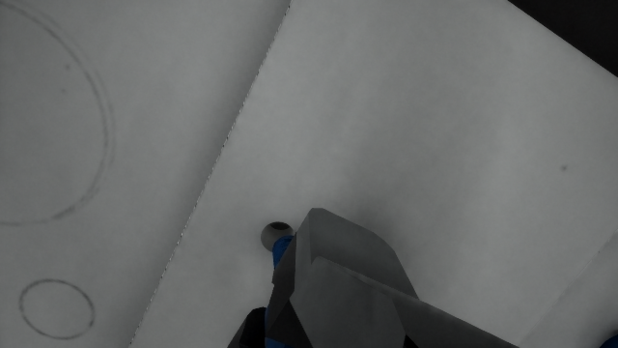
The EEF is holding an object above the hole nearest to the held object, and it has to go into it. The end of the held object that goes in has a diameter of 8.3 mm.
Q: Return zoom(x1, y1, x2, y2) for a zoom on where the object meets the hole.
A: zoom(250, 190, 350, 290)
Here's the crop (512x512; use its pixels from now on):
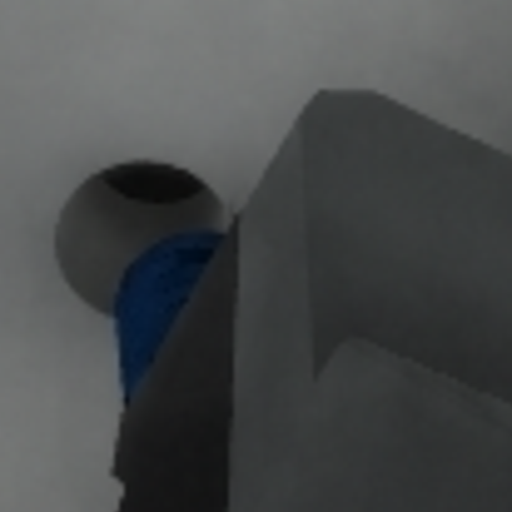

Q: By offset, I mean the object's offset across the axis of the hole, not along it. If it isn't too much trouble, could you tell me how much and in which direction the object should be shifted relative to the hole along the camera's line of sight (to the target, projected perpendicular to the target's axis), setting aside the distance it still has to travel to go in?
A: 1.3 mm toward the camera

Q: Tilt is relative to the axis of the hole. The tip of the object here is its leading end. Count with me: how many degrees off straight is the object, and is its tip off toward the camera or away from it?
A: 7 degrees, toward the camera.

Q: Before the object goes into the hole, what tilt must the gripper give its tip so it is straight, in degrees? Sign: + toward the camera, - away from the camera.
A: -7°

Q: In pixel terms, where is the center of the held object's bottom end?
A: [195, 294]

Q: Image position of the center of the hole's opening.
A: [144, 244]

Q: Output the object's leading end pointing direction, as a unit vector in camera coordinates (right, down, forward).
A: [-0.16, -0.38, 0.91]

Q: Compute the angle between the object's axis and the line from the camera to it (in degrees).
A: 37

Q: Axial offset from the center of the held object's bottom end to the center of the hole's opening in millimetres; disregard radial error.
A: 2.4 mm

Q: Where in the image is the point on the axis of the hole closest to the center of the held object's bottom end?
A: [141, 266]

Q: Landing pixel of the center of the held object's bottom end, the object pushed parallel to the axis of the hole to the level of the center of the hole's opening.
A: [197, 272]
